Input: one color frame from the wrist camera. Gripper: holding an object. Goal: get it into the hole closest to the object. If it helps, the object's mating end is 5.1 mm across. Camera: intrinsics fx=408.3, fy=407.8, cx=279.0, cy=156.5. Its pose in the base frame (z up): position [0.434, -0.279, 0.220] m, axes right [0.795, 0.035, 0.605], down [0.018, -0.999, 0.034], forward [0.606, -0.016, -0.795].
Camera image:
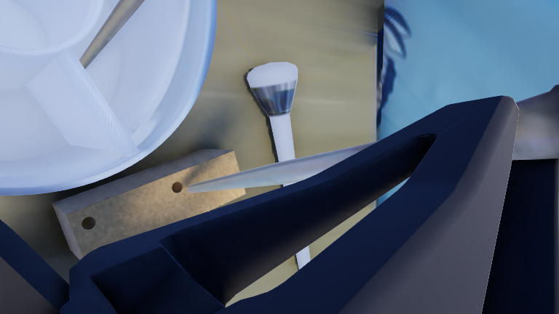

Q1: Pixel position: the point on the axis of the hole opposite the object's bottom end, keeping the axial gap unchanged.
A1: [194, 191]
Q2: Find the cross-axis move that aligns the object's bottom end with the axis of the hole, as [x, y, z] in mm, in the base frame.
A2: [2.4, -1.1, 0.0]
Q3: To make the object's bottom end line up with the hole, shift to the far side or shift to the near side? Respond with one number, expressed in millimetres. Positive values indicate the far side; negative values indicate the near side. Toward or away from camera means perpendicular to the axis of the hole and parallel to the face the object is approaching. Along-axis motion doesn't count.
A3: 2.5
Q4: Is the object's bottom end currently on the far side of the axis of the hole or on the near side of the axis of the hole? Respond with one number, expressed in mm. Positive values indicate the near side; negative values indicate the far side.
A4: 2.5
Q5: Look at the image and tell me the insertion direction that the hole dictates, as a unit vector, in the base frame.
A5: [0.00, 0.00, -1.00]
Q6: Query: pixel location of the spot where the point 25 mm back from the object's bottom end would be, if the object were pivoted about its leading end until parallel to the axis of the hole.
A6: [214, 194]
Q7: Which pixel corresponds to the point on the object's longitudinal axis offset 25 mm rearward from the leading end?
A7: [213, 184]
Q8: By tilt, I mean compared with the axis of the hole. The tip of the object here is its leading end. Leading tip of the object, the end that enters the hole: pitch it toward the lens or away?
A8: Toward the lens
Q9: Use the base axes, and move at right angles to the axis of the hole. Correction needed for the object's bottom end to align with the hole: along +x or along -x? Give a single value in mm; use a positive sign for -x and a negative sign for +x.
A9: -2.4
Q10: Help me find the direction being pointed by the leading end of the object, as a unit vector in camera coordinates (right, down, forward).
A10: [-0.58, 0.13, 0.80]
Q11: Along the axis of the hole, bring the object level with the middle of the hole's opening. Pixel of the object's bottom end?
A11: [172, 185]
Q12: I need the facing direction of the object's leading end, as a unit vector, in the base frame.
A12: [0.03, -0.17, -0.99]
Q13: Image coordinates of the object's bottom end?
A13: [189, 189]
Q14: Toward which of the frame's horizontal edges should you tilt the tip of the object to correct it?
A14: Toward the top edge
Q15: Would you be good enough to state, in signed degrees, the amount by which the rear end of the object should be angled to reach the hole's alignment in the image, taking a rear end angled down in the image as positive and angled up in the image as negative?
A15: +9°
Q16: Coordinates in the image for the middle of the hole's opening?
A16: [177, 187]
